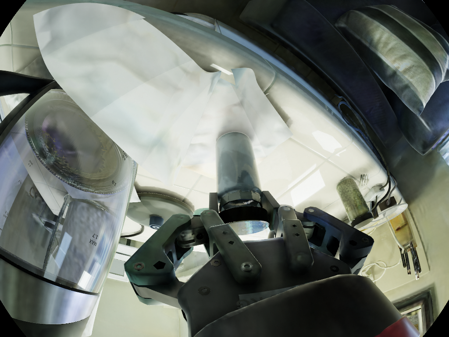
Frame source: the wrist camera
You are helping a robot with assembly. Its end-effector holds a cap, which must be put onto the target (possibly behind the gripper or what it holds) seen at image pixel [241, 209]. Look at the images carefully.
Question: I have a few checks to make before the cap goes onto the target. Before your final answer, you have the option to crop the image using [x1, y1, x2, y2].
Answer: [210, 170, 310, 270]
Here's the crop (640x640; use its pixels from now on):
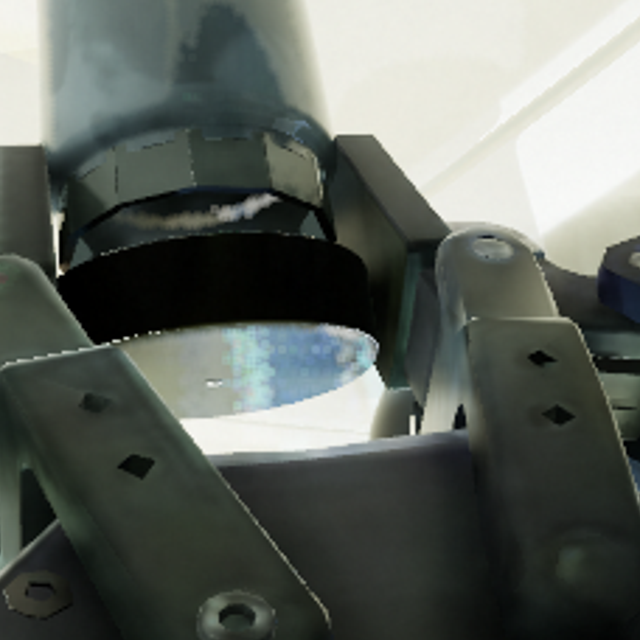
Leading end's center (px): (204, 294)
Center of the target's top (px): (199, 255)
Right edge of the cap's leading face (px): (367, 275)
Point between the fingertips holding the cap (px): (183, 200)
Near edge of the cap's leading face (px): (197, 232)
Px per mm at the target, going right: 7.3
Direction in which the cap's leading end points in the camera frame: [-0.05, -0.82, 0.57]
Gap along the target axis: 0.0060 m
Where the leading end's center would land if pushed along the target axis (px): (200, 255)
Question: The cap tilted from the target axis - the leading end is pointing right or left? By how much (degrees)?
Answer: 0.5° right
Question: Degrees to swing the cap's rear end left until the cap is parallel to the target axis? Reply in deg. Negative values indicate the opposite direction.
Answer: -0.5
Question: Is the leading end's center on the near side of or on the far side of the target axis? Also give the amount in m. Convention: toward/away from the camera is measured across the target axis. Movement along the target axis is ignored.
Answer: 0.0000 m
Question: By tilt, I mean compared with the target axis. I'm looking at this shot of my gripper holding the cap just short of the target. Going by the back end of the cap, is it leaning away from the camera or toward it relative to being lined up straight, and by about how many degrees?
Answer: Away from the camera, 5.3°
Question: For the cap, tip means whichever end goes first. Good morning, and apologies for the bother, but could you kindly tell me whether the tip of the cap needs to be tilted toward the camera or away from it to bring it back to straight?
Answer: Away
